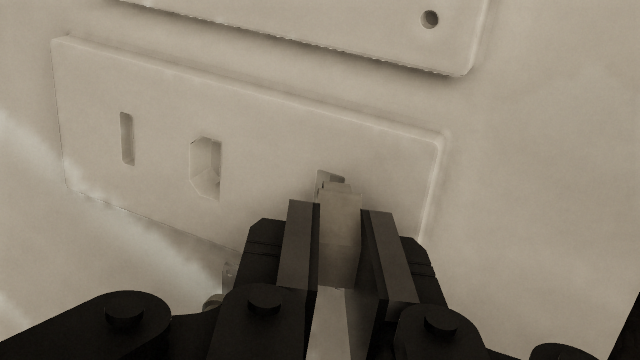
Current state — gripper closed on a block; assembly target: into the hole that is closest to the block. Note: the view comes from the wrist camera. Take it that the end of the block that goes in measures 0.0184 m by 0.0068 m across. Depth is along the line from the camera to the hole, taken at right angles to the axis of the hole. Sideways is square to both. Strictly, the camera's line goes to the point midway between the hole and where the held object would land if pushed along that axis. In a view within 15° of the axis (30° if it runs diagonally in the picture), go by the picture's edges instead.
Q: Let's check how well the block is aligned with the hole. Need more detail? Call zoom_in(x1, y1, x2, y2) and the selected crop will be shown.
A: zoom_in(200, 100, 420, 320)
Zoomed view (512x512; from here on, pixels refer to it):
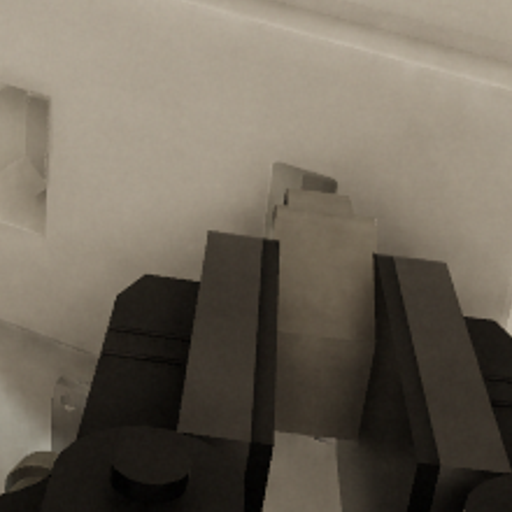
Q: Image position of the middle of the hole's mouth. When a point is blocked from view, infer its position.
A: (293, 248)
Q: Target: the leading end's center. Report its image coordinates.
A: (305, 273)
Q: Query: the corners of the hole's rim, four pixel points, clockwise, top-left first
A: (272, 161), (336, 180), (314, 332), (254, 311)
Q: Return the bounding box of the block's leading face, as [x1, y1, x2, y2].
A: [261, 187, 350, 354]
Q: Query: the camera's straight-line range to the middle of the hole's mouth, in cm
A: 14.6 cm
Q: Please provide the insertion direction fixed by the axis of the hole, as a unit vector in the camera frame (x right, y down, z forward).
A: [0.41, -0.39, 0.83]
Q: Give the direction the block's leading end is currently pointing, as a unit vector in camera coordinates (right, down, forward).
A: [-0.02, -0.33, 0.94]
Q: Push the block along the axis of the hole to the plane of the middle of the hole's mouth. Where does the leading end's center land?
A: (326, 249)
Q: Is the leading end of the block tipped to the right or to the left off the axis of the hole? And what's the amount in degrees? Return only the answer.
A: left, 16 degrees
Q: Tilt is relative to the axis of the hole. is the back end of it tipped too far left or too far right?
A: right
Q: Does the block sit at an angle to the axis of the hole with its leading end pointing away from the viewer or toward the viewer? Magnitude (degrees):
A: away, 20 degrees
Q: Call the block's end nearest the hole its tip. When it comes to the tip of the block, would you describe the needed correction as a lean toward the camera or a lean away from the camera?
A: Toward
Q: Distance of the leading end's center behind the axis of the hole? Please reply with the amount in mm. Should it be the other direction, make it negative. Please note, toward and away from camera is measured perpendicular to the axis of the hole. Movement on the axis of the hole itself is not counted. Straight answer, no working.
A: -2.9
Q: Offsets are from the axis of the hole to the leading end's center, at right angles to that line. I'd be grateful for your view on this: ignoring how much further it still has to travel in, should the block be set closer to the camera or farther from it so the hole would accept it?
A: farther
